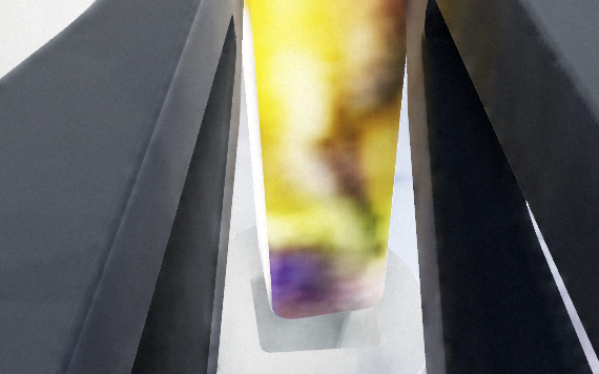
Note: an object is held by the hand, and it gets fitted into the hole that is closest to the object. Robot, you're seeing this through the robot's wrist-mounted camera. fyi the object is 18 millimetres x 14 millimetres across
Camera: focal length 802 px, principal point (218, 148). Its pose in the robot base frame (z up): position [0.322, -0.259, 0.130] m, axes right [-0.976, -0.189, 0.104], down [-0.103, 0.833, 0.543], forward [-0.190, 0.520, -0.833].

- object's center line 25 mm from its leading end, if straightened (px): (344, 179)
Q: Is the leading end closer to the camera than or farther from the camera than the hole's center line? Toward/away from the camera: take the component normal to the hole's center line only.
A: farther
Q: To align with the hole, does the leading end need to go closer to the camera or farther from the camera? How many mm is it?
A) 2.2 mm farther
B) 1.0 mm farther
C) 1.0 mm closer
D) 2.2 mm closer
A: D
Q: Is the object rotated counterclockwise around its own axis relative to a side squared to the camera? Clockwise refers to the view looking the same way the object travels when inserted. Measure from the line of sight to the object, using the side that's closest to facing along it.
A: yes
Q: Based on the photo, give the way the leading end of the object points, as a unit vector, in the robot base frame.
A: [-0.29, 0.94, -0.19]
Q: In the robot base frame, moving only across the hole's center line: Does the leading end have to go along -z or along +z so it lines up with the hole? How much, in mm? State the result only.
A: 2.0 mm +z
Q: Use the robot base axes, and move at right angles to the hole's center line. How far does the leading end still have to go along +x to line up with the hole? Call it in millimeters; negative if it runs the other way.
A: +0.7
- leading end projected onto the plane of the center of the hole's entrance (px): (316, 296)
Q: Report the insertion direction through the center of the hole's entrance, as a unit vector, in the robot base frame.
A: [-0.16, 0.96, -0.22]
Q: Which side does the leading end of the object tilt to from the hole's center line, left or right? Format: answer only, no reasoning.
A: right
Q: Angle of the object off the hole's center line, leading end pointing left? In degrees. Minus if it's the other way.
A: -8
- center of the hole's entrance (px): (313, 307)
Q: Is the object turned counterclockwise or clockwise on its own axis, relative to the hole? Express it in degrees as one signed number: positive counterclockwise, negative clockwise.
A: +1
